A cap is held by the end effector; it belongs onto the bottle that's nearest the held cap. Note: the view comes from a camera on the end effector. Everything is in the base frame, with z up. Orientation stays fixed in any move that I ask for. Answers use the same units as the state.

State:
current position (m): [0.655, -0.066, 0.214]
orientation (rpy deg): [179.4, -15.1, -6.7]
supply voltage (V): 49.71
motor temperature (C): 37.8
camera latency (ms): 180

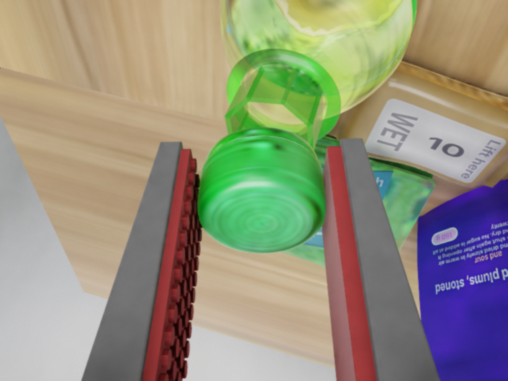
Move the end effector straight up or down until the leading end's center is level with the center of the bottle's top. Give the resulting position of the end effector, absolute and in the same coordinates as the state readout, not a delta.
[0.655, -0.066, 0.205]
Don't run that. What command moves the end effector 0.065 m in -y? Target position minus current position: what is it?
[0.000, -0.065, 0.000]
